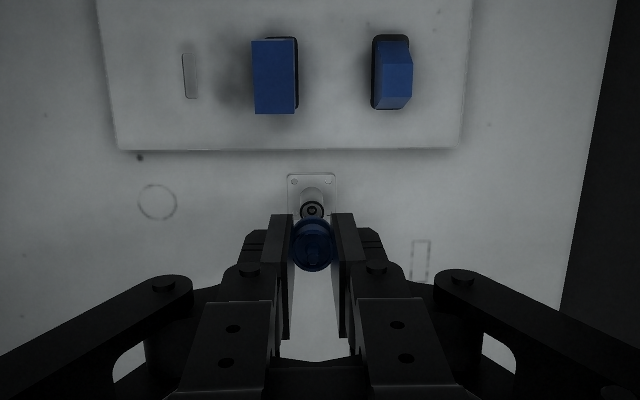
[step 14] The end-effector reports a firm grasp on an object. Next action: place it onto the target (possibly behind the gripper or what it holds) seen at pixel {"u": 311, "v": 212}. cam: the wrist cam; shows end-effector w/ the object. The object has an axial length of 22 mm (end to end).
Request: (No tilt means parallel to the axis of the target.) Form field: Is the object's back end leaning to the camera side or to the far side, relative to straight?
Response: The back end leans 8.0° to the camera side.
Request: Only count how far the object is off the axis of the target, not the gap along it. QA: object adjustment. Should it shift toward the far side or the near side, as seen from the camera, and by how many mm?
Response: Near side, 5 mm
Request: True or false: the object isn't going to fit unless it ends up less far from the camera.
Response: True
